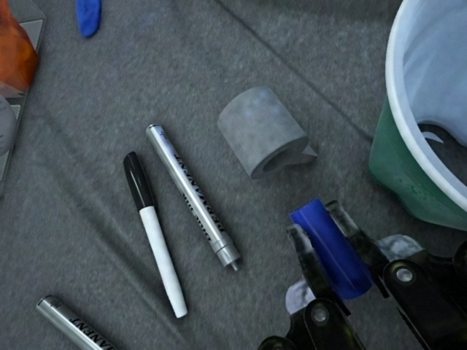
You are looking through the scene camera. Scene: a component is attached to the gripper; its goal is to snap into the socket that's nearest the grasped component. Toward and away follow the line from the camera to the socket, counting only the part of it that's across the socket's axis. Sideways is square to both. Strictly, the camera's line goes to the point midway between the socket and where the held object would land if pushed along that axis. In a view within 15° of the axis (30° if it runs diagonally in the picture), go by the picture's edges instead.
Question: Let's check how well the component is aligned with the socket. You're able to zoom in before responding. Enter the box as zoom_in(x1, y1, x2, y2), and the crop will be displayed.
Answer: zoom_in(207, 80, 467, 340)
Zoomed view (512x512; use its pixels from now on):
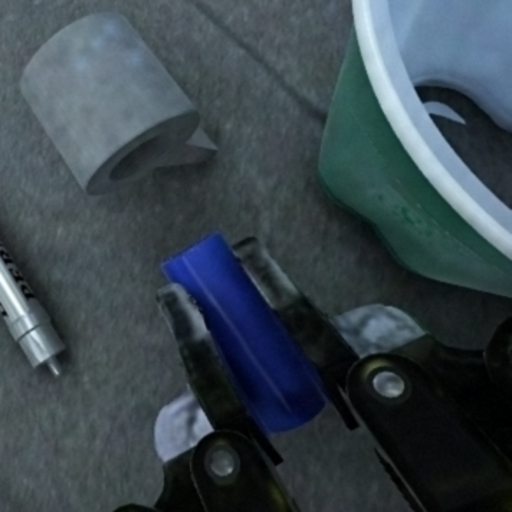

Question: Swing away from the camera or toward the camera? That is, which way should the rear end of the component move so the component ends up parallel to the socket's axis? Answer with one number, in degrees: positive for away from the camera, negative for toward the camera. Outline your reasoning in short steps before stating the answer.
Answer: Leading end at [188, 248]
30 mm back along its center line: [259, 358]
If it were straight, that would be at [265, 358]
The difference has a component of 2.1 px away from the camera
At about 0.66 px/mm, that's 2.1 / 0.66 = 3.2 mm
Its rear end leans asin(3.2 / 30) = 6° that way, so its leading end points toward the camera
So: -6

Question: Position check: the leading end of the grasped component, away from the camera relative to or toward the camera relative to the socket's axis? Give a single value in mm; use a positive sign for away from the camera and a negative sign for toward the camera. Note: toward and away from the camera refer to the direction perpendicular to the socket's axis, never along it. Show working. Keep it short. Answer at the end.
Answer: Leading end at [188, 248], socket at [143, 156]
Gap along the axis ≈ 27.6 mm
Pushed straight in, it lands at [127, 159]
Its miss has a component of 6.4 px toward the camera
Scale that way ≈ 1.04 px/mm
Offset = 6.4 / 1.04 = 6.2 mm
So: -6.2

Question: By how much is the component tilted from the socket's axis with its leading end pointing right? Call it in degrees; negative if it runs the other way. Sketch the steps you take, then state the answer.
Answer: Leading end at [188, 248]
30 mm back along its center line: [259, 358]
If it were straight, that would be at [265, 358]
The difference has a component of 4.6 px left
At about 4.38 px/mm, that's 4.6 / 4.38 = 1.1 mm
Its rear end leans asin(1.1 / 30) = 2° that way, so its leading end points right
So: 2

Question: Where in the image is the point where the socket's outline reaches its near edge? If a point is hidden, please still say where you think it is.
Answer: [136, 147]

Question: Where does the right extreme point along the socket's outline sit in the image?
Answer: [176, 133]

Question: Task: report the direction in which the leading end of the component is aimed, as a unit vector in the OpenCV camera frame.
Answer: [-0.50, -0.84, 0.22]

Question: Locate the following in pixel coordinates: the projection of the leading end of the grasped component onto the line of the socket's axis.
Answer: [202, 241]
